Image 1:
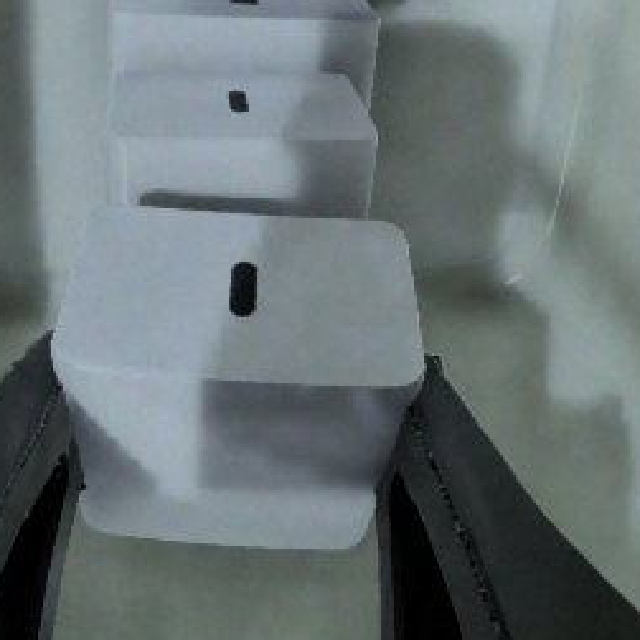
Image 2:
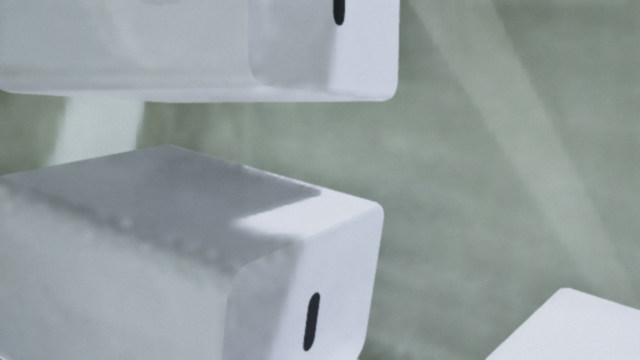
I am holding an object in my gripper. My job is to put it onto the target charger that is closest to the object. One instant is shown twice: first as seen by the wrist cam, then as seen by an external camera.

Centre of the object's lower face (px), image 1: (239, 319)
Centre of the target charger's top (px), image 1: (238, 262)
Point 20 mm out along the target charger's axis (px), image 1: (251, 347)
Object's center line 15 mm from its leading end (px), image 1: (233, 406)
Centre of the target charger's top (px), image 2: (195, 189)
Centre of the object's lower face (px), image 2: (204, 97)
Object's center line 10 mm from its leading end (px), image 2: (204, 24)
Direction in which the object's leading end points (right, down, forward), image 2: [-0.01, 1.00, 0.06]
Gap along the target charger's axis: 13.1 mm
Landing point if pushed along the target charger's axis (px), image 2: (196, 187)
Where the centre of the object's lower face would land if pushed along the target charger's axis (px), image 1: (231, 265)

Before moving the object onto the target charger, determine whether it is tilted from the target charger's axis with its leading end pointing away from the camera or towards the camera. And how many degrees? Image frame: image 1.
10° towards

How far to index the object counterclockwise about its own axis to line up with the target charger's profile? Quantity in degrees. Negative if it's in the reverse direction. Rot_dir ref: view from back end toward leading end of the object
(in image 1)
0

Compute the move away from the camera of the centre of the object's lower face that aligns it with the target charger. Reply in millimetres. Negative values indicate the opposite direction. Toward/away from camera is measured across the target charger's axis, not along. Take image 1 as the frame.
-0.4

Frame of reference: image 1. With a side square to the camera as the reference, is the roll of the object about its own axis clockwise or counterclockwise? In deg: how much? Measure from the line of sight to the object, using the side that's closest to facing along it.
1° clockwise

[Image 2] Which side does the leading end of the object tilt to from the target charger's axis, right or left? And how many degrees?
5° right

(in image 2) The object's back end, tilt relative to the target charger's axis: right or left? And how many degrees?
5° left
